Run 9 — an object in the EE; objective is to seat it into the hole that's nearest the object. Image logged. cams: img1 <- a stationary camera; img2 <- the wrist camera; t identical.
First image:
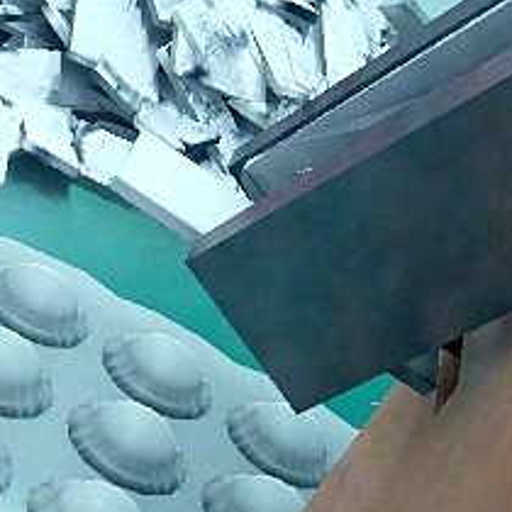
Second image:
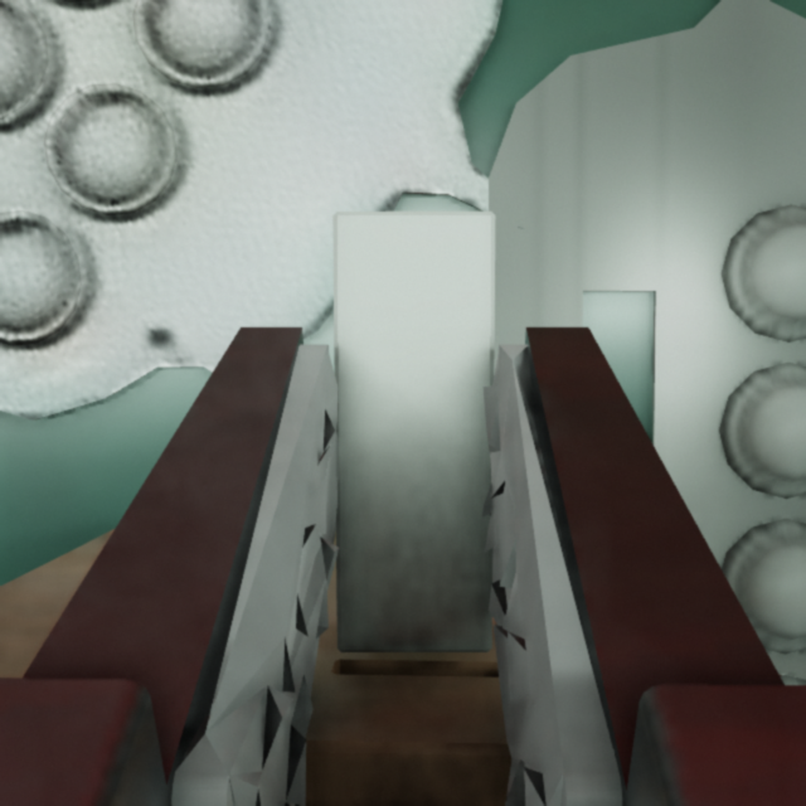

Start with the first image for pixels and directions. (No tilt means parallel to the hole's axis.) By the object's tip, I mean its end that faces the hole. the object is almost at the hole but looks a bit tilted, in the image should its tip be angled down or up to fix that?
its tip should be angled up.
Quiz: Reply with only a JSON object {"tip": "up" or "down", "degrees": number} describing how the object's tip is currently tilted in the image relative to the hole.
{"tip": "down", "degrees": 4}
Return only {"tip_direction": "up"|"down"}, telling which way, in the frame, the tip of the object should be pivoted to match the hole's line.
{"tip_direction": "up"}
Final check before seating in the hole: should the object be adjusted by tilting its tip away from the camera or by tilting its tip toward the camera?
It should be adjusted by tilting its tip 3° toward the camera.
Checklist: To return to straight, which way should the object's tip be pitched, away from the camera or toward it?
The tip should be pitched 3° toward the camera.
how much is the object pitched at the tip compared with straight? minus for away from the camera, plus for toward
-3°
